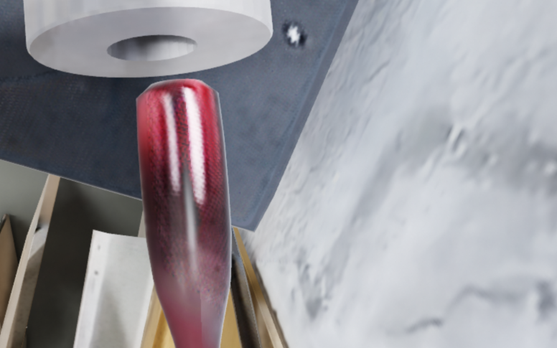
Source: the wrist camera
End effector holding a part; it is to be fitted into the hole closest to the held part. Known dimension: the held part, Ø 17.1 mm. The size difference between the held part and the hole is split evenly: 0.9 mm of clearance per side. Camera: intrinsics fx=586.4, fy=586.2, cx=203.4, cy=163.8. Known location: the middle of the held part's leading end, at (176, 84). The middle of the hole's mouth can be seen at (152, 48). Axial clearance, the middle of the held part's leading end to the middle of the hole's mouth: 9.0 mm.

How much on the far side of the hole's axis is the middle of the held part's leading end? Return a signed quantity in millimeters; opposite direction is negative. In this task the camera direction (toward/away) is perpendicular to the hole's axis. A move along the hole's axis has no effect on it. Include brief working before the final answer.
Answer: Leading end at (176, 84), hole at (152, 48)
Gap along the axis ≈ 9.0 mm
Pushed straight in, it lands at (172, 40)
Its miss has a component of 7.3 px towards the camera
Scale that way ≈ 1.41 px/mm
Offset = 7.3 / 1.41 = 5.2 mm
So: -5.2
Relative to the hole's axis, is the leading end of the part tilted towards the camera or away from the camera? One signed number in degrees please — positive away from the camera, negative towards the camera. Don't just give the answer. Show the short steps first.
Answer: If it were straight, the part would be seen about 78° from end-on
It's seen about 79° from end-on
Its back end leans 79 - 78 = 1° away from the camera, so its leading end points towards the camera
So: -1
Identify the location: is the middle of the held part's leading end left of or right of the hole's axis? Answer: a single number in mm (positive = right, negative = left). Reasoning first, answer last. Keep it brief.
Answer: Leading end at (176, 84), hole at (152, 48)
Gap along the axis ≈ 9.0 mm
Pushed straight in, it lands at (172, 40)
Its miss has a component of 21.0 px right
Scale that way ≈ 4.91 px/mm
Offset = 21.0 / 4.91 = 4.3 mm
So: 4.3
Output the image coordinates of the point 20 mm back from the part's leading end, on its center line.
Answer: (184, 184)
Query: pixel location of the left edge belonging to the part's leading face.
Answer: (141, 86)
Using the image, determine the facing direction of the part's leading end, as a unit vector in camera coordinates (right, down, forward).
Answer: [-0.08, -1.00, 0.05]
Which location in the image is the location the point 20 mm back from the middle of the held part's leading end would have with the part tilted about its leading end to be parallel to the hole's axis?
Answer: (185, 184)
